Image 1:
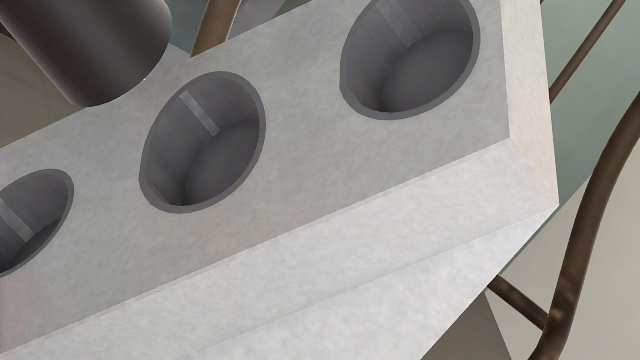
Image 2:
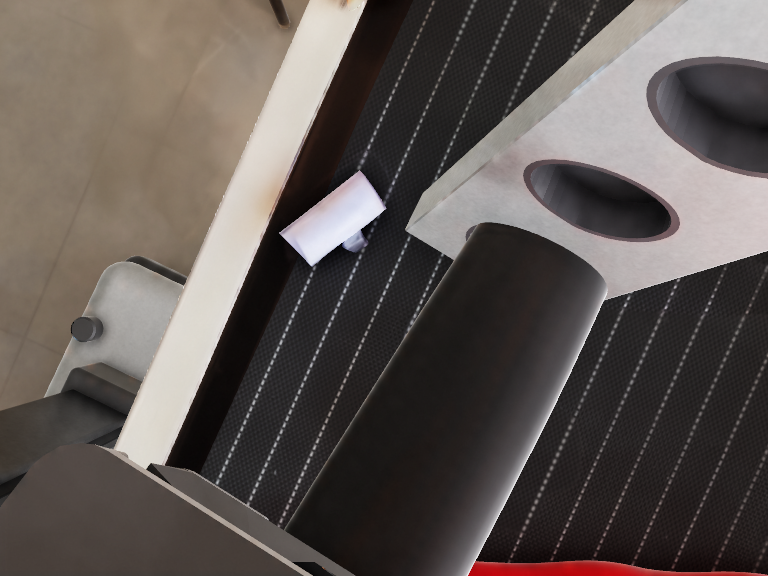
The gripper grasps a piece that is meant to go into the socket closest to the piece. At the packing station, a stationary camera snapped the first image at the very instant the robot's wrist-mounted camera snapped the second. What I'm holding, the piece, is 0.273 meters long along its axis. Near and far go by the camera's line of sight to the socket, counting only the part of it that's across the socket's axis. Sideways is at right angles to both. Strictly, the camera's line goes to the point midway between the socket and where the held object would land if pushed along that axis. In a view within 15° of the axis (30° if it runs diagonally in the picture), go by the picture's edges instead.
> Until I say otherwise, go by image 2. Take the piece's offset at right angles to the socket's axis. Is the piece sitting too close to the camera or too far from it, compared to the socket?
Too far
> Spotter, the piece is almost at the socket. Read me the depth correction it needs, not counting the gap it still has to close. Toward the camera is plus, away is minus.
+1.4 mm
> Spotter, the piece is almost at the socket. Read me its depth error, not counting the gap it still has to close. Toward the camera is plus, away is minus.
-1.4 mm
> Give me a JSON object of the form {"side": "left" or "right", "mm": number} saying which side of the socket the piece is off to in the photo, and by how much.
{"side": "left", "mm": 10.3}
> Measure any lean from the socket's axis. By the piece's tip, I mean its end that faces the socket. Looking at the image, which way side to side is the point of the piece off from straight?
Right
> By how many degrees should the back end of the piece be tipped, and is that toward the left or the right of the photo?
7°, toward the right.
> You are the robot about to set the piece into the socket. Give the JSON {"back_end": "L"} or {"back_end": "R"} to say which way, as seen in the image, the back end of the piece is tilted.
{"back_end": "L"}
